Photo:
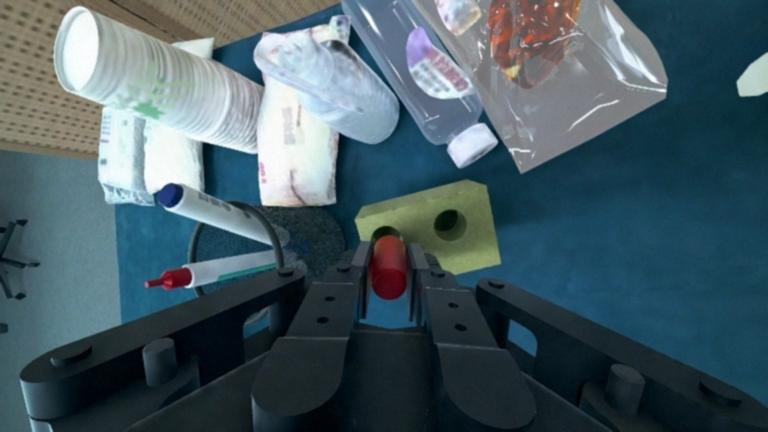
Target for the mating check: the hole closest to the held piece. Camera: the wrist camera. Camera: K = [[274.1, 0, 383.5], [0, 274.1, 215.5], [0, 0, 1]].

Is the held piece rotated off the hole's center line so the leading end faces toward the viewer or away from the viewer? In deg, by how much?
0°

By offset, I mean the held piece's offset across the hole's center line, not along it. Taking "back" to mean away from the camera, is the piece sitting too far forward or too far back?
too far back

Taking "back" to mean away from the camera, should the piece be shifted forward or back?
forward

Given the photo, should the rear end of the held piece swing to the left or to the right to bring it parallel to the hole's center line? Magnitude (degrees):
0°
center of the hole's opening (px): (386, 241)
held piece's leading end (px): (389, 250)
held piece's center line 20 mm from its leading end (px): (389, 263)
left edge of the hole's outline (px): (370, 240)
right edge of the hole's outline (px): (402, 242)
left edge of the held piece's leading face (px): (373, 249)
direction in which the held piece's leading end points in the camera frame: [0.02, -0.20, 0.98]
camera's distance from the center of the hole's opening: 15.9 cm
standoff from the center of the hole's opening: 5.2 mm
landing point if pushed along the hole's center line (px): (389, 247)
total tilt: 0°
